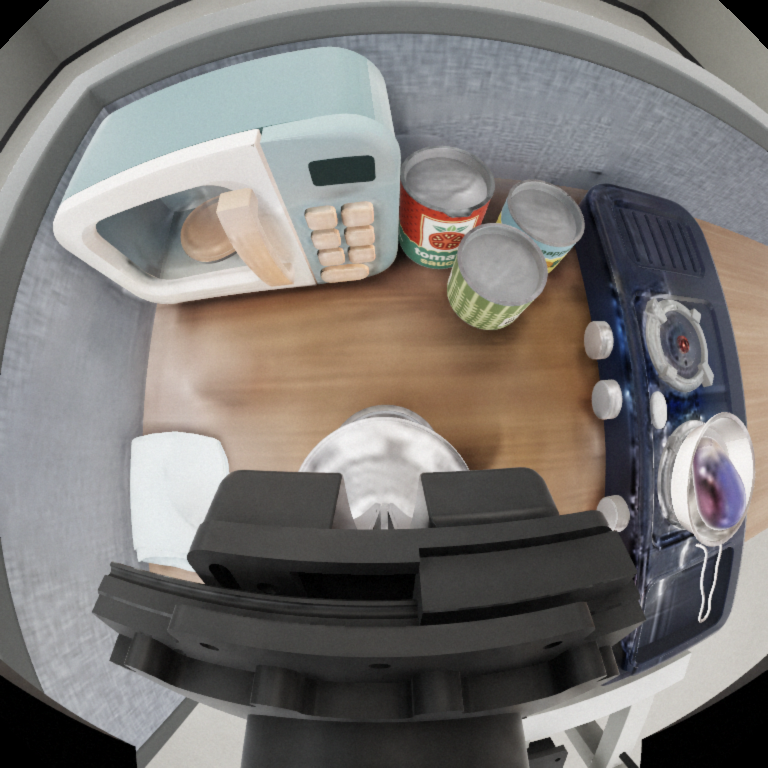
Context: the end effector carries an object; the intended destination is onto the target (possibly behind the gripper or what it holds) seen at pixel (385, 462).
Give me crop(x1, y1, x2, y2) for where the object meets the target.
crop(280, 340, 560, 620)
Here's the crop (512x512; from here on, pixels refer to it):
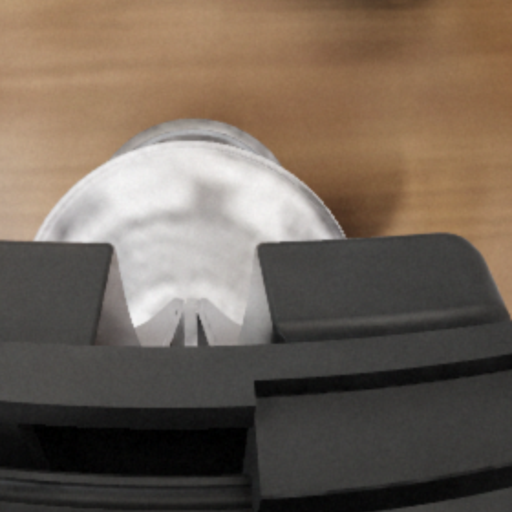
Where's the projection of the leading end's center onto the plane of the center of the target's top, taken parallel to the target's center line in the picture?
[193, 301]
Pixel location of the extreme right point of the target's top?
[300, 222]
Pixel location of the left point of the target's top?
[85, 222]
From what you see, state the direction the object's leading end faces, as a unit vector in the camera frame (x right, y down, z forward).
[-0.01, 0.07, 1.00]
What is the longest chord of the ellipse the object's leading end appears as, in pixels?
337
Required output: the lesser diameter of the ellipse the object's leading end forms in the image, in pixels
317
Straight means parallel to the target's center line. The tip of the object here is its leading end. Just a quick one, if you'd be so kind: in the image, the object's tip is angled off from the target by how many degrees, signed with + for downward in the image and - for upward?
-6°
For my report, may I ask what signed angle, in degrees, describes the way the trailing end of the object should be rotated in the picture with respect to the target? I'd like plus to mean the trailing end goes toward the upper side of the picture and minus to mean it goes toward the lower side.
+6°
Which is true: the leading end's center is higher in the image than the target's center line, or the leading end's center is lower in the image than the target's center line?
Lower
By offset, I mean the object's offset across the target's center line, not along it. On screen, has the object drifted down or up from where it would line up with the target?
Down
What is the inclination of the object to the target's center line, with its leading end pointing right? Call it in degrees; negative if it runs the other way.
-2
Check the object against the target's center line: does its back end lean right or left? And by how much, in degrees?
2° right
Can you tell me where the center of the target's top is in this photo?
[192, 224]
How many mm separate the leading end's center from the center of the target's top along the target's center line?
Unclear from nearly end-on: about 3 to 23 mm. A side view would help.
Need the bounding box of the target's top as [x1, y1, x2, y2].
[85, 118, 299, 329]
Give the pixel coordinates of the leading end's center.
[192, 312]
